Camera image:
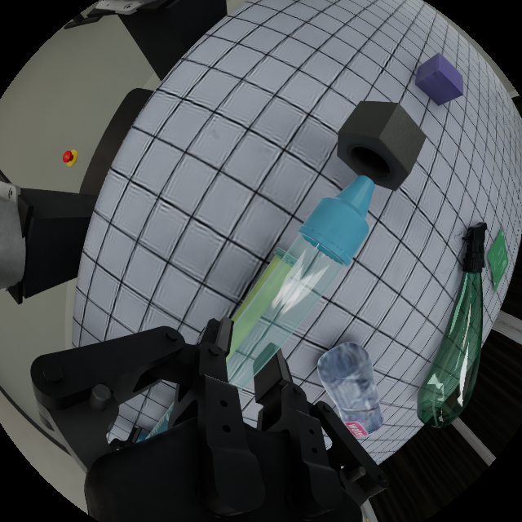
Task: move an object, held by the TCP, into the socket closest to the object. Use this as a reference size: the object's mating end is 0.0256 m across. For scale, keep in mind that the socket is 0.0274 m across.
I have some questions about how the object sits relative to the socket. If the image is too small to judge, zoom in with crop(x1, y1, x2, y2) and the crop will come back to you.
crop(240, 110, 450, 320)
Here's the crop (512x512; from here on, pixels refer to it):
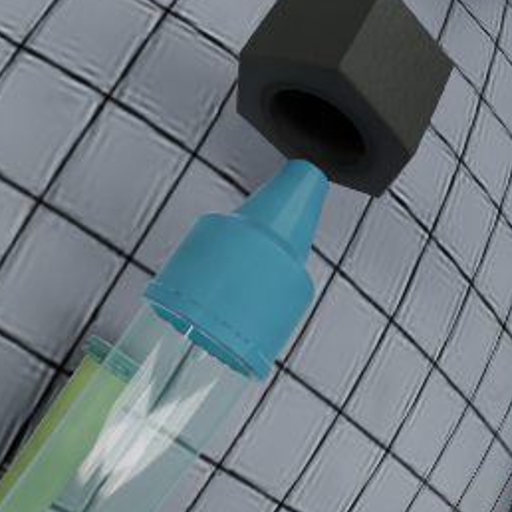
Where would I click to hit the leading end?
(309, 173)
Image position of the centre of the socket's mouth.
(316, 129)
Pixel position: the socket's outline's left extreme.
(269, 100)
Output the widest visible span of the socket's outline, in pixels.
110
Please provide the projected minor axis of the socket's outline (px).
54
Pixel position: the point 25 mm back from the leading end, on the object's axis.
(256, 256)
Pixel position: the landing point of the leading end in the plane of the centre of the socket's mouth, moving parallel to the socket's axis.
(334, 130)
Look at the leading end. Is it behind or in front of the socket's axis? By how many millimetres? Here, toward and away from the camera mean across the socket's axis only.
4.5 mm in front
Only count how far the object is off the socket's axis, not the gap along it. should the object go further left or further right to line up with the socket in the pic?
further left
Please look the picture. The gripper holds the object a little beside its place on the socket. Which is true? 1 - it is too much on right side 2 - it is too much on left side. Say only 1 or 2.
1
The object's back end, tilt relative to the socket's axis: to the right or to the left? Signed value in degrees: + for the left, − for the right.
0.7
